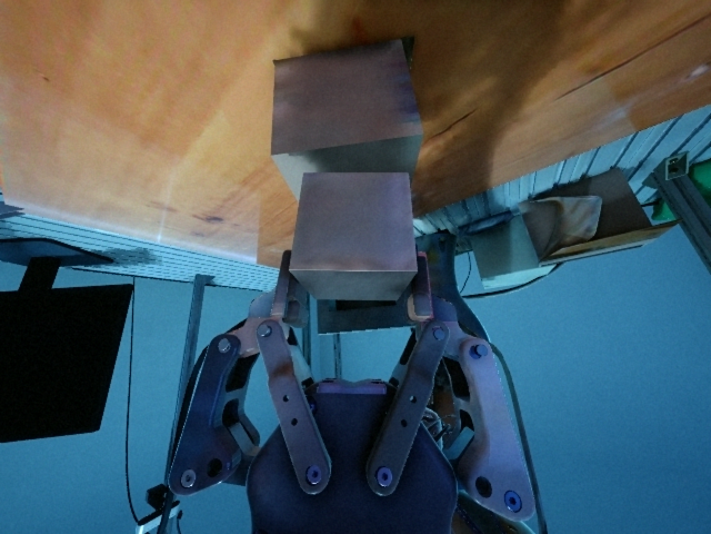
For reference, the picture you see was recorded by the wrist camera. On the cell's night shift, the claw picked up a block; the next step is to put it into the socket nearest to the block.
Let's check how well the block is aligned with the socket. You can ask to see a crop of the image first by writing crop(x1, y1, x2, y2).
crop(260, 180, 440, 360)
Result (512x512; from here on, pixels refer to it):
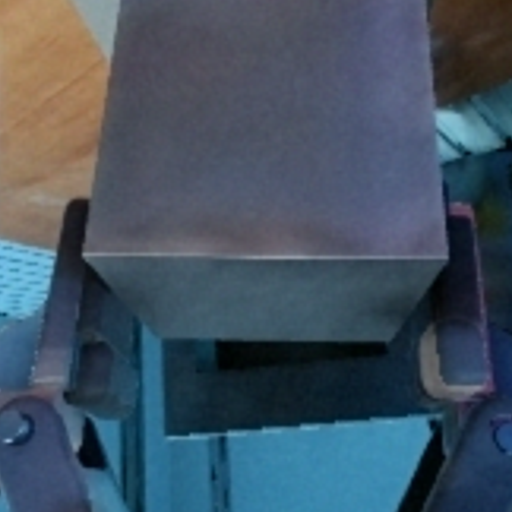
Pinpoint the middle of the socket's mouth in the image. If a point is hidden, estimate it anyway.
(282, 271)
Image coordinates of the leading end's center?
(274, 232)
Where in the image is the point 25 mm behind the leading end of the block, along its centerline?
(272, 190)
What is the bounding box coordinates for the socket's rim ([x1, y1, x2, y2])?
[188, 175, 387, 373]
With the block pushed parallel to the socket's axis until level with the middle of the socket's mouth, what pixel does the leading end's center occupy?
(288, 270)
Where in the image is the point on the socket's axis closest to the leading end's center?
(267, 233)
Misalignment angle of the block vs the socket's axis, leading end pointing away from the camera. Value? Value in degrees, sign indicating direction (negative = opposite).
-3
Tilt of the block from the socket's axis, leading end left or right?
left
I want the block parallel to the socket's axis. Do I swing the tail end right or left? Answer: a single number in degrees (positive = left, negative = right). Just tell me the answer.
+6
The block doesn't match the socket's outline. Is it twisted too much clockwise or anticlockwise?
clockwise
